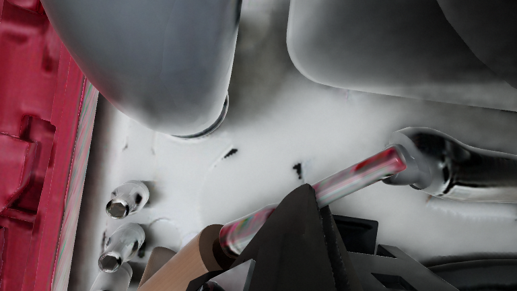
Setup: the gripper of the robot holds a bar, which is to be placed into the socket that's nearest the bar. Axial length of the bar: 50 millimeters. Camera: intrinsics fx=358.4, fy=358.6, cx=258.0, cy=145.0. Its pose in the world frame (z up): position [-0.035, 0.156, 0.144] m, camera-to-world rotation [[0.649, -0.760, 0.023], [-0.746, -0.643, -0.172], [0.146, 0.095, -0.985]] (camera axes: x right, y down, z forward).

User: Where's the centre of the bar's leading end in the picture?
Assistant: [229, 242]

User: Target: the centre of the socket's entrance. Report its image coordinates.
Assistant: [228, 255]

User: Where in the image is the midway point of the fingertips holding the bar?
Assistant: [307, 193]

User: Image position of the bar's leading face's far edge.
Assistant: [237, 235]

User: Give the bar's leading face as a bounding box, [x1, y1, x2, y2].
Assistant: [216, 225, 241, 260]

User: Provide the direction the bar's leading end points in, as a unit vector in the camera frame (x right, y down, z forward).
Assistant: [-0.76, 0.46, 0.45]

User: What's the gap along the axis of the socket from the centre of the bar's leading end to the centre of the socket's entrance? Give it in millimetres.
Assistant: 2.3 mm

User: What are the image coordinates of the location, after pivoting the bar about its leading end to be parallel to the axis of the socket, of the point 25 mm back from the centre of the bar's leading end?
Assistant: [292, 188]

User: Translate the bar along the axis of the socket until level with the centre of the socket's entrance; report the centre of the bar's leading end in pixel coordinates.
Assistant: [224, 246]

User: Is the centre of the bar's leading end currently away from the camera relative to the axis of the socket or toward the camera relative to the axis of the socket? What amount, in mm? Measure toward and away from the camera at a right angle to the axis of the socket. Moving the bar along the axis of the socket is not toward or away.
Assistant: 0.6 mm away

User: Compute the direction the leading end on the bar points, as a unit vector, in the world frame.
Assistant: [-0.84, 0.19, -0.51]

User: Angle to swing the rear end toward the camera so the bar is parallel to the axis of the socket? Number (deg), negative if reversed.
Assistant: 0

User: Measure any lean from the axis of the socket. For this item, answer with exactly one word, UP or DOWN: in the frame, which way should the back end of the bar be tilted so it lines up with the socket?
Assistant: UP

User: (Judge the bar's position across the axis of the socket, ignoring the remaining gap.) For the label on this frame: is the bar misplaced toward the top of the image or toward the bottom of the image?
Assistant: Top

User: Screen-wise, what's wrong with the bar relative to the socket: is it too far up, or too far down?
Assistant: It's too far up on the screen.

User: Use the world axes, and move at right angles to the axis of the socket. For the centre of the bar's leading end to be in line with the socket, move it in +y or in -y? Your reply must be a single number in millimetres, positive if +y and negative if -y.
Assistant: -2.1
